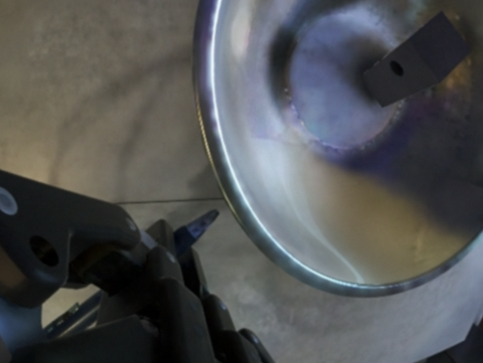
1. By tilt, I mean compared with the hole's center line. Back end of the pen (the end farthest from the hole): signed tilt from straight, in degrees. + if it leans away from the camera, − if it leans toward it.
-5°
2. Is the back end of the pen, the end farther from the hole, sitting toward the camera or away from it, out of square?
Toward the camera
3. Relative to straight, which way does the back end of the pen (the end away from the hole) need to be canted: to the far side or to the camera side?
Far side
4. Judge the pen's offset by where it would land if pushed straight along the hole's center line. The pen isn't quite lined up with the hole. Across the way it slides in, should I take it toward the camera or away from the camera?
away
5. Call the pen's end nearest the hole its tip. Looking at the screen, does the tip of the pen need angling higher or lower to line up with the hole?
Lower
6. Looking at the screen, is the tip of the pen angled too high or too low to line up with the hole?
Too high
